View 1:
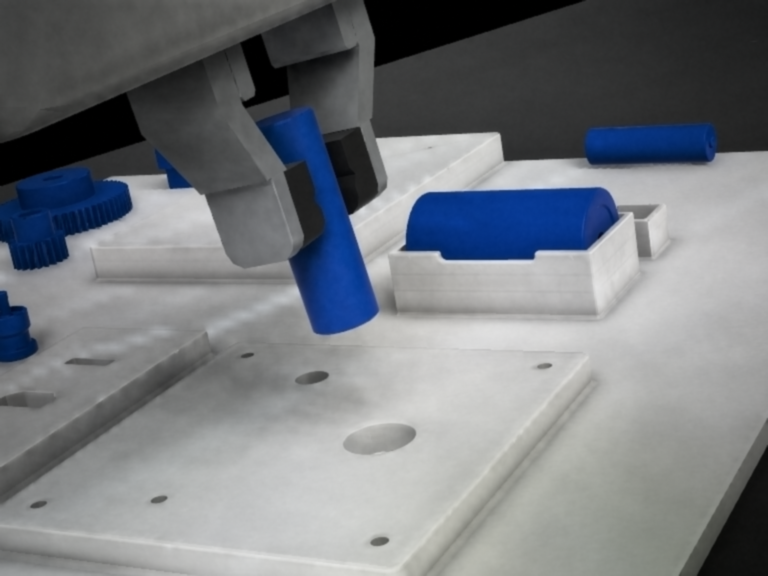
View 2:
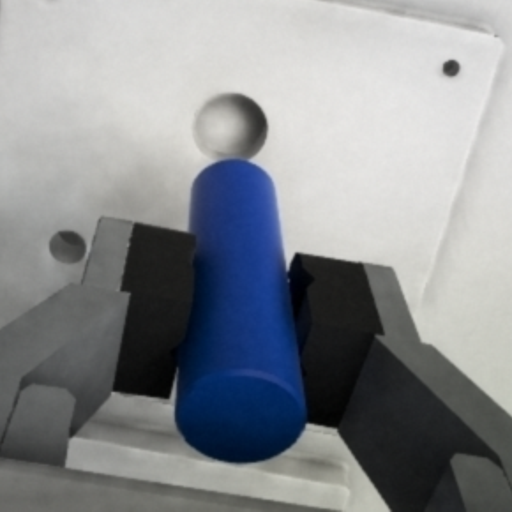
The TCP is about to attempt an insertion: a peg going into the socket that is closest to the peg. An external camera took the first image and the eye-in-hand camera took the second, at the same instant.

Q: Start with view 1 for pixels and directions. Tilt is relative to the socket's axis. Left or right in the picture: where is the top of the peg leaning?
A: Left
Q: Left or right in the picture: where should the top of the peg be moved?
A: Right
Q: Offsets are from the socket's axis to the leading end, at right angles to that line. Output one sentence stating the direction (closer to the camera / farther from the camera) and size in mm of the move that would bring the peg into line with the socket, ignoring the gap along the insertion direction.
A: Move it 0.7 mm closer to the camera.
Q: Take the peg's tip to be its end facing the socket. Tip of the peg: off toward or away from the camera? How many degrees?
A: Toward, 3.2°
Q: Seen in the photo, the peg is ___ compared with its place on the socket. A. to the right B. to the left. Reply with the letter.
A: B
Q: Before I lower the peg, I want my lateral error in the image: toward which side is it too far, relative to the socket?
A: The left.
